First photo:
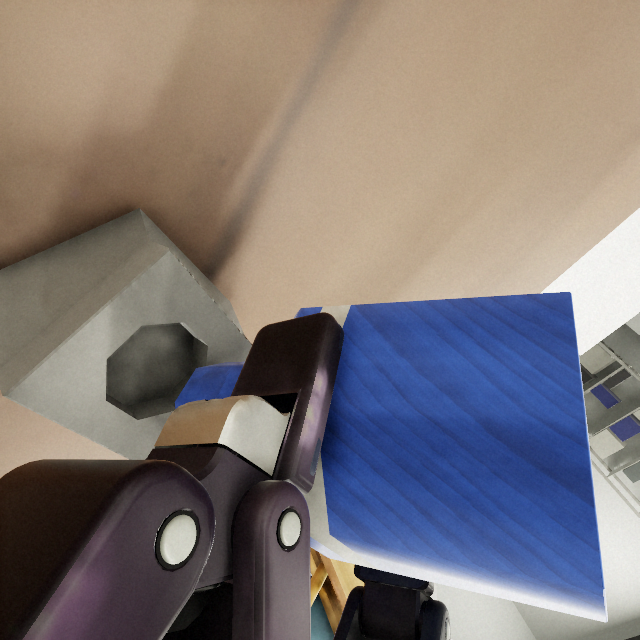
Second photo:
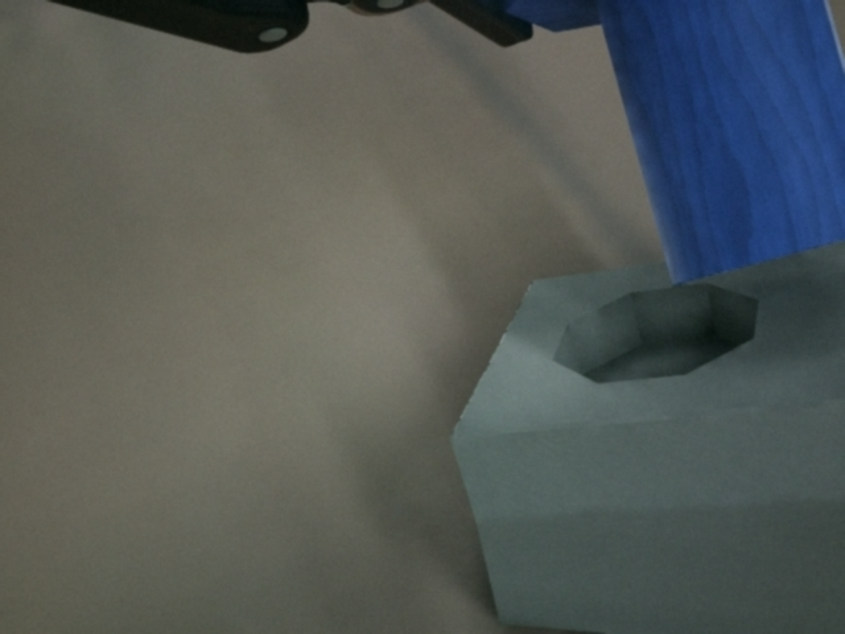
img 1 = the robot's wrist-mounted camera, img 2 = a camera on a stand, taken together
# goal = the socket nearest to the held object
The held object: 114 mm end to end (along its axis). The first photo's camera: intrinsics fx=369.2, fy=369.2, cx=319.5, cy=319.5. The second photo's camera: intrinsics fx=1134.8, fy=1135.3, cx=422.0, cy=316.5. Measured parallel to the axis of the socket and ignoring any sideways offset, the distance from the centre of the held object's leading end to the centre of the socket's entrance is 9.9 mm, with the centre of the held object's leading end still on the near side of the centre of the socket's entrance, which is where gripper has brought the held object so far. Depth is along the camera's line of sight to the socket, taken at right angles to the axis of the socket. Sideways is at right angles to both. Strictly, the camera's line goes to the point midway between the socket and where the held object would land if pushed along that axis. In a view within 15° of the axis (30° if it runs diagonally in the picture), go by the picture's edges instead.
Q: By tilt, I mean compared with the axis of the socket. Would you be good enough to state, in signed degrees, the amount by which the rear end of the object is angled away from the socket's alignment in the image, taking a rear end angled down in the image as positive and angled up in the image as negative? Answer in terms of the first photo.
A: -22.1°

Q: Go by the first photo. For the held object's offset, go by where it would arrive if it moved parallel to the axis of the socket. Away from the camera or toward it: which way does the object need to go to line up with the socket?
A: toward

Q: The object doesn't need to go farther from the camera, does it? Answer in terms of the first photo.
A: No, it doesn't.
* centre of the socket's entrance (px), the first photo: (161,370)
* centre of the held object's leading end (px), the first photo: (216,409)
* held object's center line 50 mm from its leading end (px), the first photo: (326,417)
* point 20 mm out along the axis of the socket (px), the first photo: (187,395)
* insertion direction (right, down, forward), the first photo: [-0.70, -0.29, 0.65]
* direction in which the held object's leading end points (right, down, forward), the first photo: [-0.82, 0.09, 0.56]
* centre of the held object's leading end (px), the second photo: (781,257)
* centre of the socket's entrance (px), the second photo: (655,330)
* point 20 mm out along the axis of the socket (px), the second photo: (631,226)
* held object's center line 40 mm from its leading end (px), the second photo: (717,25)
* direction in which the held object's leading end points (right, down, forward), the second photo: [0.26, 0.97, -0.03]
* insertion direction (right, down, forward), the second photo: [0.28, 0.89, 0.37]
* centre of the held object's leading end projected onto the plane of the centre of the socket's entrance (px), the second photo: (790,310)
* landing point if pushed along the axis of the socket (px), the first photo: (203,398)

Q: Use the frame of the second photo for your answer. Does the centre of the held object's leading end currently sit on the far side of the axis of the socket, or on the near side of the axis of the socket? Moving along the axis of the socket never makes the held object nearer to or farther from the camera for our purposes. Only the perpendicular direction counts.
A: near side

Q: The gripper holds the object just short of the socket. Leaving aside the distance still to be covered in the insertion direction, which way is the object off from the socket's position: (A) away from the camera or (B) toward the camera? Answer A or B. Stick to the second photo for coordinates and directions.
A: B
